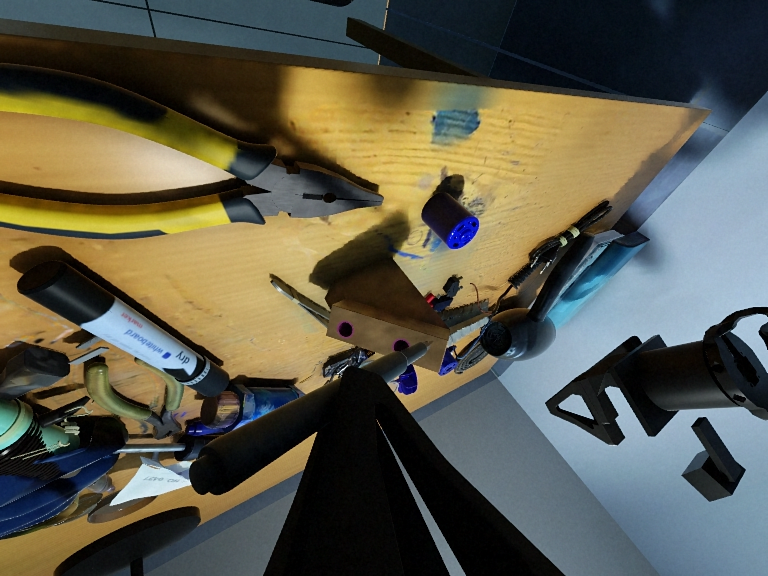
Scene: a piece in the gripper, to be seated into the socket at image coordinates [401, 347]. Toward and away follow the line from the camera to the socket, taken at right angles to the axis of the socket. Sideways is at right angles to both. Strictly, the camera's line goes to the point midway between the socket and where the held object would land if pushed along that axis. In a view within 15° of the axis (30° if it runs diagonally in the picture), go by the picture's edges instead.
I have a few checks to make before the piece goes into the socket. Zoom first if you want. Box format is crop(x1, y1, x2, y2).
crop(340, 270, 480, 410)
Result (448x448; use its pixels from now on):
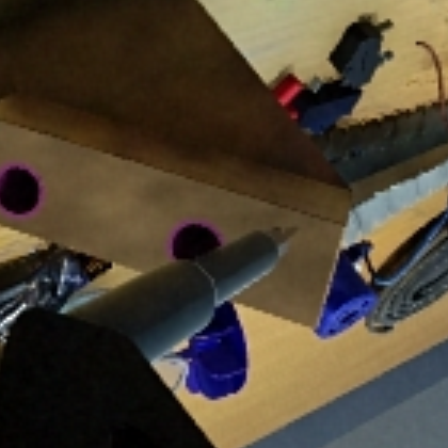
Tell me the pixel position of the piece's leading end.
[294, 230]
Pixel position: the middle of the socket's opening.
[196, 248]
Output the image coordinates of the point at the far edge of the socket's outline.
[186, 269]
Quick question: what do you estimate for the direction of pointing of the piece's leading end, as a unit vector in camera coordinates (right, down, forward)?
[0.47, -0.03, 0.88]
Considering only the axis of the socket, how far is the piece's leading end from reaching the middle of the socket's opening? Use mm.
2.1 mm
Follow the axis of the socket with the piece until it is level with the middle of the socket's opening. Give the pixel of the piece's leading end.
[295, 227]
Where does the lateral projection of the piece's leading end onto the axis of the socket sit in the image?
[194, 252]
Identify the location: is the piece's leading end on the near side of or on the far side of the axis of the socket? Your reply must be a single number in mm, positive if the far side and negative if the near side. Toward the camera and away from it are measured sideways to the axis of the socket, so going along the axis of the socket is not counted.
-12.7
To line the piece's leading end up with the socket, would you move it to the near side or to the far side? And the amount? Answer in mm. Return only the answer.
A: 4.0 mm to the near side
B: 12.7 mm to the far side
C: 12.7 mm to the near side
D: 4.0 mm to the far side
B
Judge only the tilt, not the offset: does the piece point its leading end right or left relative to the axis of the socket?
Right
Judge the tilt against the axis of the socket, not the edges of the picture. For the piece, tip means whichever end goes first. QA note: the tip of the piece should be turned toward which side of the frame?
Left
